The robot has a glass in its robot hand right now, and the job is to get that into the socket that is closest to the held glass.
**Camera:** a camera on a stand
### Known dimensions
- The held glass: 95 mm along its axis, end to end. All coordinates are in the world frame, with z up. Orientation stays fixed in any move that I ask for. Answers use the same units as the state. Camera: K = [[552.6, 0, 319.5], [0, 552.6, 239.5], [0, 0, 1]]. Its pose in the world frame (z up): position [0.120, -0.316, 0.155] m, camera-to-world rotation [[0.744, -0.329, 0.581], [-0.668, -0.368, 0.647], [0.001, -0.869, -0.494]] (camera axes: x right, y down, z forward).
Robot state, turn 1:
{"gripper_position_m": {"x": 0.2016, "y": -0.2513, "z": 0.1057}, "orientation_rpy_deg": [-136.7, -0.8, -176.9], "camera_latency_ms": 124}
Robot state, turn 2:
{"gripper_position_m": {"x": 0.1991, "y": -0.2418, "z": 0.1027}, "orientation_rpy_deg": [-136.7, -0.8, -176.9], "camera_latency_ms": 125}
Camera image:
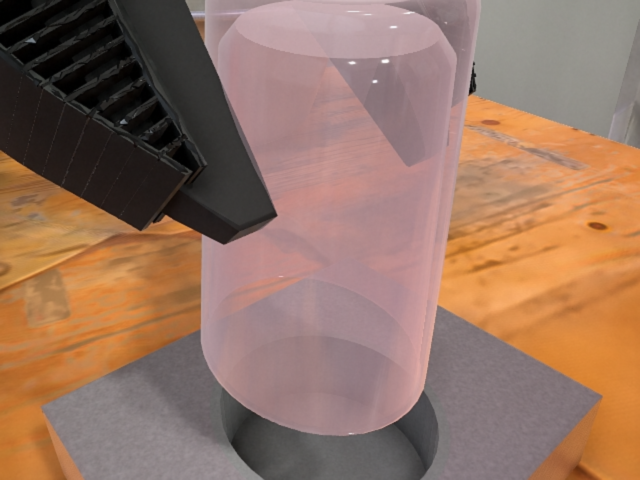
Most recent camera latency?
125 ms

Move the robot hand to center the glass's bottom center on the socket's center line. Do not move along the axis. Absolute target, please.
{"x": 0.2025, "y": -0.2443, "z": 0.1027}

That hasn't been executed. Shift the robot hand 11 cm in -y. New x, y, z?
{"x": 0.1991, "y": -0.3518, "z": 0.1027}

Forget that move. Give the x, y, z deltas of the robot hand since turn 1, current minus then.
{"x": -0.0025, "y": 0.0095, "z": -0.0030}
